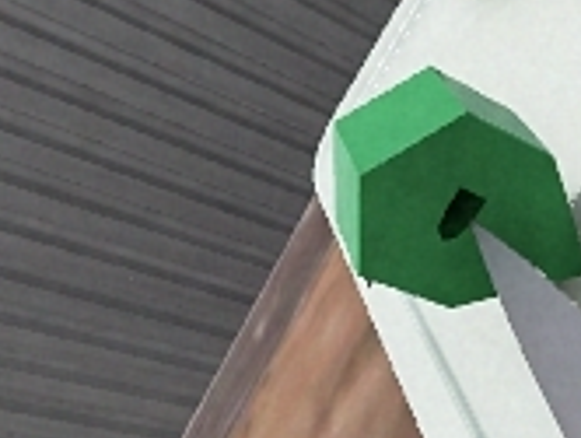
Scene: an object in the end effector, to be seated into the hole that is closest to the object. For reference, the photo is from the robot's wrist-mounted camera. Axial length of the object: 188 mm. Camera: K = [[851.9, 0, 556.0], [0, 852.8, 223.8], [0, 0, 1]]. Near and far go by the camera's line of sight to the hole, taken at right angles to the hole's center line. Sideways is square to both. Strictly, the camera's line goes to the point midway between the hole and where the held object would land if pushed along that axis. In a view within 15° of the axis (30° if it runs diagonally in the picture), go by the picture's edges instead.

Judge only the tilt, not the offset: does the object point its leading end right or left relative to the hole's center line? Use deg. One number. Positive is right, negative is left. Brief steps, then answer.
Leading end at [471, 220]
30 mm back along its center line: [536, 316]
If it were straight, that would be at [534, 319]
The difference has a component of 2.9 px right
At about 6.6 px/mm, that's 2.9 / 6.6 = 0.4 mm
Its back end leans asin(0.4 / 30) = 1° that way, so its leading end points left
Final answer: -1
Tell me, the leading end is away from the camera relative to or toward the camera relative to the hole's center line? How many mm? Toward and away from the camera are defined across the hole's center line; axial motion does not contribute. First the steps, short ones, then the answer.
Leading end at [471, 220], hole at [458, 217]
Gap along the axis ≈ 0.4 mm
Pushed straight in, it lands at [470, 219]
Its miss has a component of 8.6 px away from the camera
Scale that way ≈ 4.54 px/mm
Offset = 8.6 / 4.54 = 1.9 mm
Final answer: 1.9 mm away
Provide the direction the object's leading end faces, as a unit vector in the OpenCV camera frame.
[-0.41, -0.49, 0.77]
